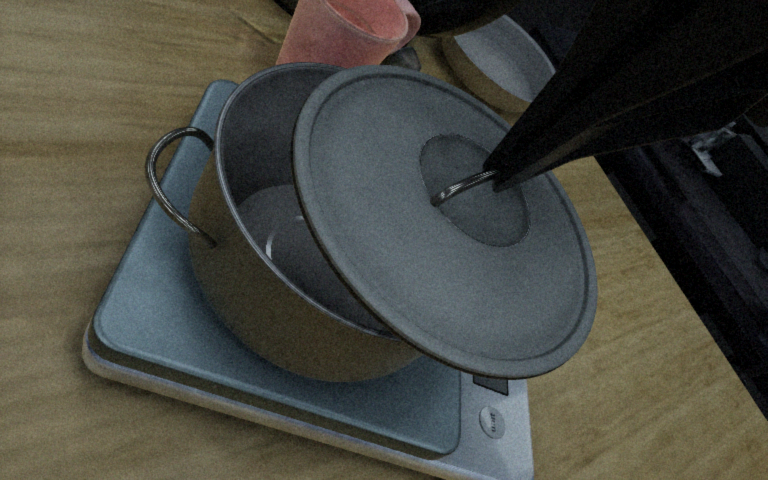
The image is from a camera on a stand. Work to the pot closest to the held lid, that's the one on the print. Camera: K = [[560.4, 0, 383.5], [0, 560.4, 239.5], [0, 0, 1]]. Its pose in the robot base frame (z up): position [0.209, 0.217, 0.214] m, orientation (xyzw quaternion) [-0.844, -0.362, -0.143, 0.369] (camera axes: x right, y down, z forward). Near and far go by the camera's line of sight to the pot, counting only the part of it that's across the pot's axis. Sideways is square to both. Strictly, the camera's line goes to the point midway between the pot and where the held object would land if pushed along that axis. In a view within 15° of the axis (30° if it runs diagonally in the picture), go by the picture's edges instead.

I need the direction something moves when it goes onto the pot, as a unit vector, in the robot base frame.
[0.00, 0.00, -1.00]
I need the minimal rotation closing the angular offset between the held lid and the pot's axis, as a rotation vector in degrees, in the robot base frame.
[-1, 0, 0]
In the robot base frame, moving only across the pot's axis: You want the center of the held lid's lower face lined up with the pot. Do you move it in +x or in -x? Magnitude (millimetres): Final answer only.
23.9 mm -x
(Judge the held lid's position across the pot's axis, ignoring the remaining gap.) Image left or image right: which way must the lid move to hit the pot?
Image left
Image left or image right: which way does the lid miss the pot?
Image right
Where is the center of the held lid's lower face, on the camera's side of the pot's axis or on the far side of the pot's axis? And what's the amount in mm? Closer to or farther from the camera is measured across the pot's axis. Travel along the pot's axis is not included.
0.9 mm to the camera's side
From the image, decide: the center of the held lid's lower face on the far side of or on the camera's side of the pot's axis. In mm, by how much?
0.9 mm to the camera's side
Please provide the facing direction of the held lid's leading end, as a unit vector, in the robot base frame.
[0.00, 0.02, -1.00]
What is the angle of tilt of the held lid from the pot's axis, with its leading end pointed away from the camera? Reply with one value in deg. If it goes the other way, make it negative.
+1.1
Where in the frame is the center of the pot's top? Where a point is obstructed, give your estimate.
(382, 186)
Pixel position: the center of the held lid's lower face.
(455, 207)
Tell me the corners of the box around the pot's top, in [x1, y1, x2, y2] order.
[213, 61, 511, 343]
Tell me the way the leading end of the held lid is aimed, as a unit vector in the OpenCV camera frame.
[-0.50, 0.51, 0.70]
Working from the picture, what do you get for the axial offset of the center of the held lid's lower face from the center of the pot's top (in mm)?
16.4
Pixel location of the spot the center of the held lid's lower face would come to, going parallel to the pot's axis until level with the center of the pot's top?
(428, 233)
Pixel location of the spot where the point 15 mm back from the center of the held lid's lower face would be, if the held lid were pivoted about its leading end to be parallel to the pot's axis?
(483, 181)
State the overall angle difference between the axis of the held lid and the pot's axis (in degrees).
1.1
